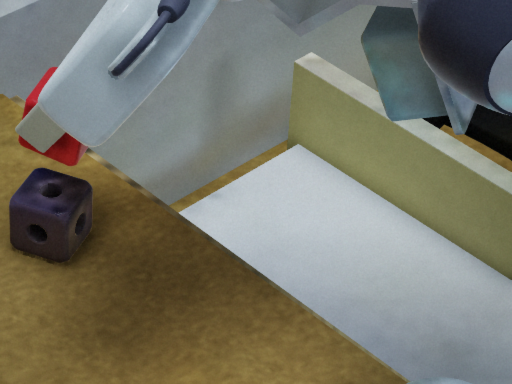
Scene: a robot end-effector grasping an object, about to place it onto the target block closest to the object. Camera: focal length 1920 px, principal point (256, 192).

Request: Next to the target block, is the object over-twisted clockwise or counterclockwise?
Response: counterclockwise

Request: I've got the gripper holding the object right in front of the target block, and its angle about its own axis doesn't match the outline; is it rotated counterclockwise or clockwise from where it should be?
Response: It's rotated 2° counterclockwise from where it should be.

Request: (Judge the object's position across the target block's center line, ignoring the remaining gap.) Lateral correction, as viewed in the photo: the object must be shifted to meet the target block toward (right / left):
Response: Left

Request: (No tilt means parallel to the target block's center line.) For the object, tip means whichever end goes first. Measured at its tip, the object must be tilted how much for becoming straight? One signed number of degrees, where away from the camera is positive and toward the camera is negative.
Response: -6°

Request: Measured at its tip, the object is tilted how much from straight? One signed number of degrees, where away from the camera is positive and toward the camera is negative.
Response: +6°

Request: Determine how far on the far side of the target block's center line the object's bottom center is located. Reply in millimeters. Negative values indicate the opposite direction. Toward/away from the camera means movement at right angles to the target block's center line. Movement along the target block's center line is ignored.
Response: +10.9

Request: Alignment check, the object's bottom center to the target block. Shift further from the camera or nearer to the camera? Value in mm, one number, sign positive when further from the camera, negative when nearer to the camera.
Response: -10.9

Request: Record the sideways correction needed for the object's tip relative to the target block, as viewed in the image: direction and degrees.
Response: Right, 9°

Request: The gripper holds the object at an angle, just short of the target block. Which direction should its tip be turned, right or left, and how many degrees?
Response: Right, 9 degrees
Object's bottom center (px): (57, 139)
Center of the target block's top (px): (51, 189)
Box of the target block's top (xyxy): [8, 163, 92, 216]
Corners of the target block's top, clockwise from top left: (36, 163), (92, 180), (65, 216), (8, 199)
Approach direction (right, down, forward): [-0.06, 0.77, 0.63]
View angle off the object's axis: 47 deg
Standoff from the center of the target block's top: 24.9 mm
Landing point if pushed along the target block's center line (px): (57, 176)
